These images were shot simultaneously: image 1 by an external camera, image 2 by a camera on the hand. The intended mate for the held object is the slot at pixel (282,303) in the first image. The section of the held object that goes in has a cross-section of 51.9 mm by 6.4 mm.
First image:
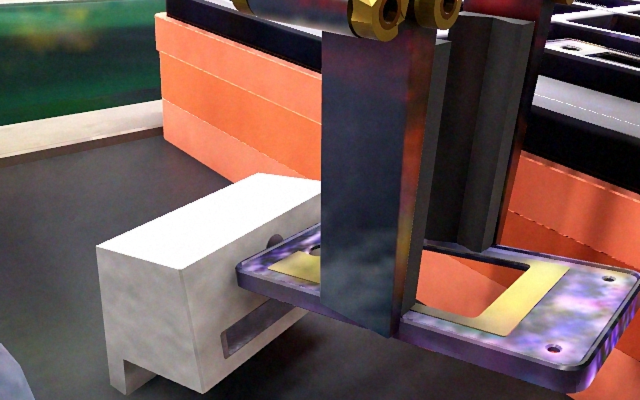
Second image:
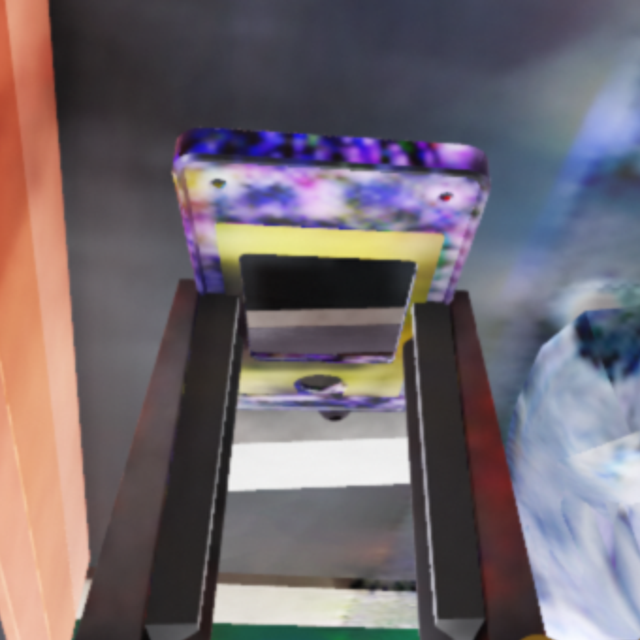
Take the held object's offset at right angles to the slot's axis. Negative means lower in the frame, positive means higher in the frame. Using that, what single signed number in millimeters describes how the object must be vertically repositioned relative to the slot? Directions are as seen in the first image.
-18.8 mm
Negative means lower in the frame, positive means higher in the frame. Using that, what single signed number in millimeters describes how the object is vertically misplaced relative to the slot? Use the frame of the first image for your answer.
+18.8 mm
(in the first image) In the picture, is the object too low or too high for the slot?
It's too high in the picture.
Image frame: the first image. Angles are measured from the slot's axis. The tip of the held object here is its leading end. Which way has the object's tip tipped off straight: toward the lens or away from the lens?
Away from the lens, by 4°.
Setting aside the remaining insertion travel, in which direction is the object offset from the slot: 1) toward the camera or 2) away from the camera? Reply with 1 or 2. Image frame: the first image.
1
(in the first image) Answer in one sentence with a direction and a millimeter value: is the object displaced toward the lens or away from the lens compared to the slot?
It is displaced 7.7 mm toward the lens.
